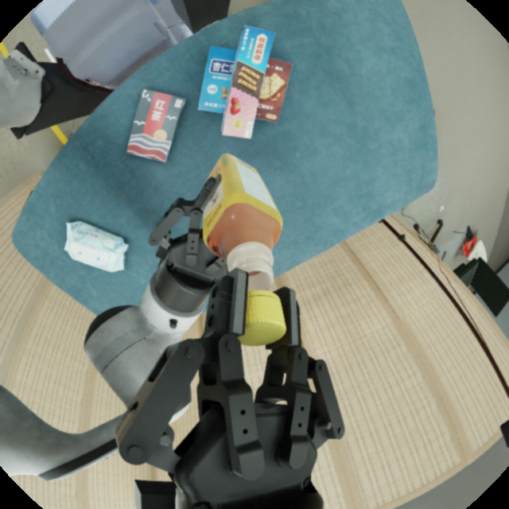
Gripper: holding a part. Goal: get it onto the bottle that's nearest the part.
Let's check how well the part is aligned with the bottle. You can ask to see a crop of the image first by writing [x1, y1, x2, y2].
[220, 250, 320, 350]
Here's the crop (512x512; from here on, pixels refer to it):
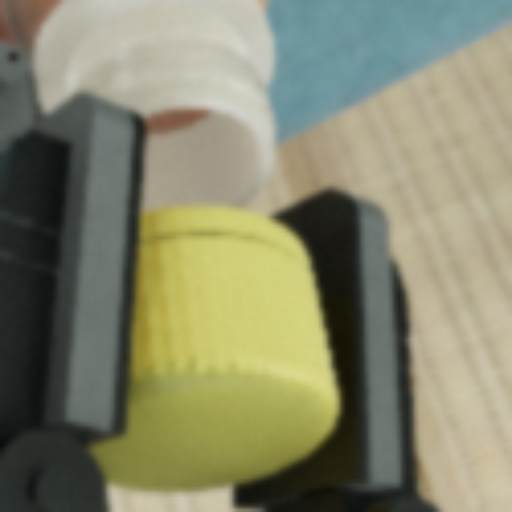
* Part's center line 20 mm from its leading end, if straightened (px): (210, 423)
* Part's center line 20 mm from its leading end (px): (199, 431)
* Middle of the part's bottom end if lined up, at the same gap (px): (202, 269)
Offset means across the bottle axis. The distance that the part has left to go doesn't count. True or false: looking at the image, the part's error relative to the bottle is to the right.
False
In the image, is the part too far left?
Yes
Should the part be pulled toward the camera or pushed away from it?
pulled
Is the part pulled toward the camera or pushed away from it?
pushed
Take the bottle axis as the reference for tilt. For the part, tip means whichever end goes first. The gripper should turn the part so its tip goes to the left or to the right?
So the tip goes to the left.
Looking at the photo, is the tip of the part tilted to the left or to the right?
To the right.
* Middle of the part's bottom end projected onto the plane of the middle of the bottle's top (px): (157, 181)
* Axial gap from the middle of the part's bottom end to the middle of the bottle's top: 16.4 mm
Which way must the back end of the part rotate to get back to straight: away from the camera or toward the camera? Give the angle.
Toward the camera, 4.0°
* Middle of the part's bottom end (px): (178, 281)
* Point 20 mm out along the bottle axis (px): (208, 293)
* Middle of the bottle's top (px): (179, 170)
